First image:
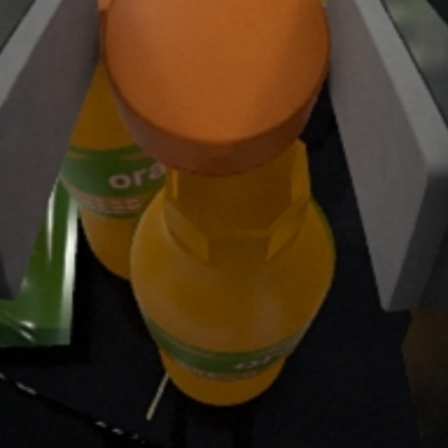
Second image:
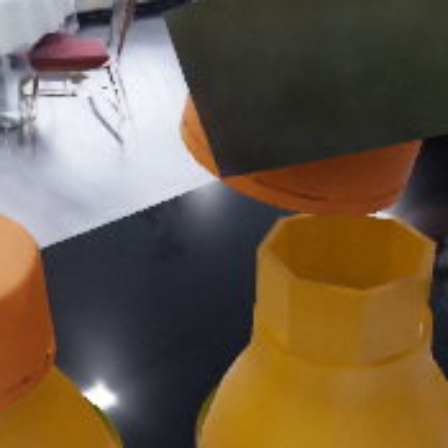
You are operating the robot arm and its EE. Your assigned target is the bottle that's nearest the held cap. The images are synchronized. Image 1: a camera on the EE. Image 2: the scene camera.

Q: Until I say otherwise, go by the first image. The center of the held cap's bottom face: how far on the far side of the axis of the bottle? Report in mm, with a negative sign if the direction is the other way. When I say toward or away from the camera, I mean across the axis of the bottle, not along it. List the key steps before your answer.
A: The first image: leading end at (215, 80), bottle at (237, 171)
The second image: leading end at (292, 153), bottle at (348, 246)
Let g be the gap along the axis, d the offset away from the first image's camera, and s the offset to the right in the first image
s ≈ -4.3 mm
In the first image it looks 14.2 mm out along the axis: 0.48 g + 0.88 d + 0.04 s = 14.2
In the second image it looks 12.5 mm out along the axis: 0.87 g + 0.13 d + 0.49 s = 12.5
Solving: g = 15.6 mm, d = 7.8 mm
So: 7.8
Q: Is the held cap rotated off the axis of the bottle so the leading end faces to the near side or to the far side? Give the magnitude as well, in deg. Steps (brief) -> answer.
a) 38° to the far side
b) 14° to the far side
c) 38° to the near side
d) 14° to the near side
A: Leading end at (215, 80)
10 mm back along its center line: (215, 54)
If it were straight, that would be at (215, 40)
The difference has a component of 12.9 px to the near side
At about 5.22 px/mm, that's 12.9 / 5.22 = 2.5 mm
Its top leans asin(2.5 / 10) = 14° that way, so its leading end points to the far side
So: b
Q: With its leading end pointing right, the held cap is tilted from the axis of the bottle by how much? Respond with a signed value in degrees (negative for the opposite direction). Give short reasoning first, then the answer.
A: Leading end at (215, 80)
10 mm back along its center line: (215, 54)
If it were straight, that would be at (215, 40)
The difference has a component of 1.2 px right
At about 6.77 px/mm, that's 1.2 / 6.77 = 0.2 mm
Its top leans asin(0.2 / 10) = 1° that way, so its leading end points left
So: -1
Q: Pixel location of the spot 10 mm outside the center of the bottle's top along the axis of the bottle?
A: (239, 141)
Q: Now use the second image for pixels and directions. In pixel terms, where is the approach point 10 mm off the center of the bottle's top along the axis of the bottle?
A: (352, 187)
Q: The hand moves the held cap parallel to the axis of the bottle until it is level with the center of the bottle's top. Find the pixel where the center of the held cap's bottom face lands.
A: (289, 249)
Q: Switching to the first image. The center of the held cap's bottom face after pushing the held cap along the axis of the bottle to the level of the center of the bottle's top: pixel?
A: (214, 132)
